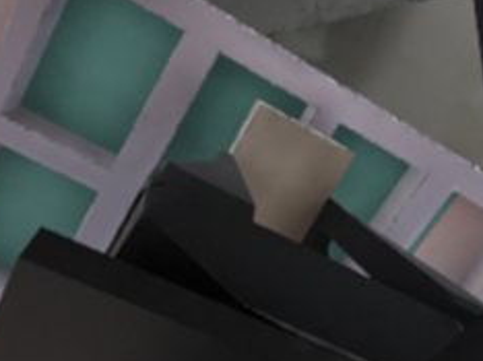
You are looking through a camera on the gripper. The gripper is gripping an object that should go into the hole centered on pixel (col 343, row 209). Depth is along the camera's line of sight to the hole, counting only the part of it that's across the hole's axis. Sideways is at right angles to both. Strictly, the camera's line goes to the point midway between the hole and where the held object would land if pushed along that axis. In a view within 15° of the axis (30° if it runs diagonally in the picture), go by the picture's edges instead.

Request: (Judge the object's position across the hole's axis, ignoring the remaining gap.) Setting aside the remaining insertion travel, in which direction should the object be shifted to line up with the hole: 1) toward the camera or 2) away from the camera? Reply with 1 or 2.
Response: 2

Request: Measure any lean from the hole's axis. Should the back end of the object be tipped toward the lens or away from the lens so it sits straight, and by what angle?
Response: Away from the lens, 3°

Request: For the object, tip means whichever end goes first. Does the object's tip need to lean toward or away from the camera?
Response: It needs to lean toward the camera.

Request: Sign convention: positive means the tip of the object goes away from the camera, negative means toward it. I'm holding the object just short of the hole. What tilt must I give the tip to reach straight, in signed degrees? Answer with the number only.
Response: -3

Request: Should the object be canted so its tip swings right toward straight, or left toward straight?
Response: Right

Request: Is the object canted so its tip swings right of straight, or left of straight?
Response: Left

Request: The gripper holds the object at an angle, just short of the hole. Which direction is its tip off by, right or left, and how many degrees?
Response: Left, 5 degrees

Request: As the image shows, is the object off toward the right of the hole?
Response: No
